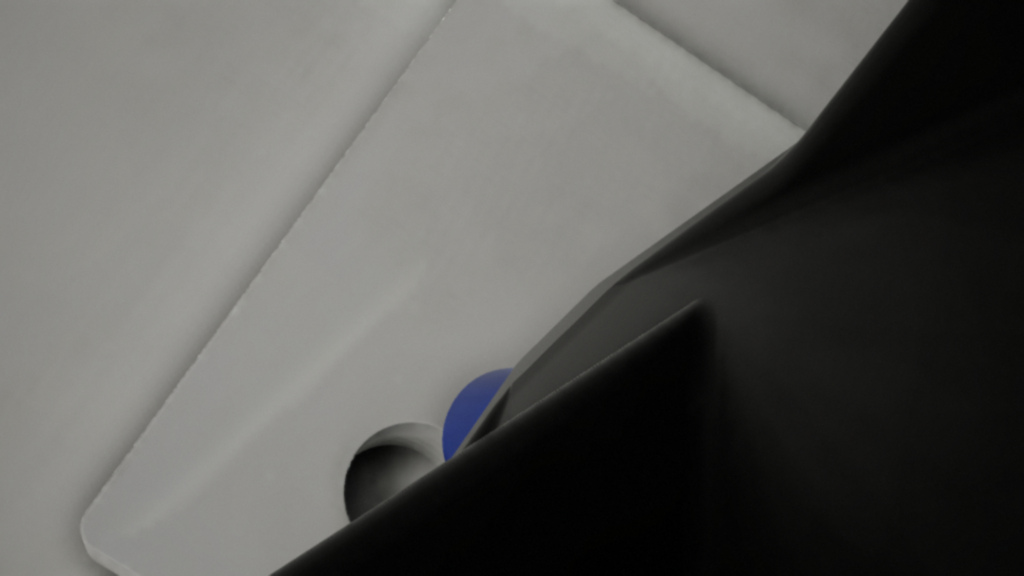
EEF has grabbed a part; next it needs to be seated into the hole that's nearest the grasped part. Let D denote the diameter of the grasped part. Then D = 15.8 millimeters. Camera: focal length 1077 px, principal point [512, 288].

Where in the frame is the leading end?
[510, 439]
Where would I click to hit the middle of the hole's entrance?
[415, 492]
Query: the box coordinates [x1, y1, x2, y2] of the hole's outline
[345, 423, 482, 564]
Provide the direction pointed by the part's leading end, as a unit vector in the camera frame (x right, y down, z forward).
[-0.29, 0.10, 0.95]
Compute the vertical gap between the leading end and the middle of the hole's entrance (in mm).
15.7
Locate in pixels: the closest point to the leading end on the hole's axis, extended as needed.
[448, 468]
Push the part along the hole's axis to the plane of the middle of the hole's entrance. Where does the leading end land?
[471, 465]
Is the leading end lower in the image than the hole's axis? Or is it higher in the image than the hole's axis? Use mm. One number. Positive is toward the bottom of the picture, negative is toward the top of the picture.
-3.7
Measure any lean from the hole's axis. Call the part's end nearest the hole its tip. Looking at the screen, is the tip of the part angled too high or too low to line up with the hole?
Too high
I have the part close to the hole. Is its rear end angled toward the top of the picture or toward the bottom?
Bottom
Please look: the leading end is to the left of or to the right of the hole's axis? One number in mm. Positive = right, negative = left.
7.0
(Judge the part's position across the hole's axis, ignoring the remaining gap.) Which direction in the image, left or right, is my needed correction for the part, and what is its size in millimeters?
Left, 7.0 mm
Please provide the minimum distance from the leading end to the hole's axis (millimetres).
7.9
